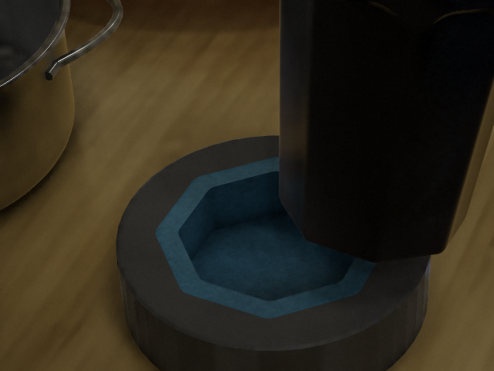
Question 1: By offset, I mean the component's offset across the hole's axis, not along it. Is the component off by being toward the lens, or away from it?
Toward the lens, 12.3 mm.
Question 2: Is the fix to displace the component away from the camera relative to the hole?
Yes
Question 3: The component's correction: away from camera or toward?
Away from the camera.
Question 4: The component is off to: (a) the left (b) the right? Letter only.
b
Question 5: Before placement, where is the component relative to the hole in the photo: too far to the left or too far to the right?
It's too far to the right.
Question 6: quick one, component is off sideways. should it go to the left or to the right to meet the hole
to the left
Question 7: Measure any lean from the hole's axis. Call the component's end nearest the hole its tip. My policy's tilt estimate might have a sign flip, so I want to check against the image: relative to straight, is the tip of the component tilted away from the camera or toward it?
The tip is tilted toward the camera.
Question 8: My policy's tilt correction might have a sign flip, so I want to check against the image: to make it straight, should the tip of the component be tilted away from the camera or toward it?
The tip should be tilted away from the camera.
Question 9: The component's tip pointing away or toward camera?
toward
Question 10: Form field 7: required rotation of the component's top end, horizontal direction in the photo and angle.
Left, 6°
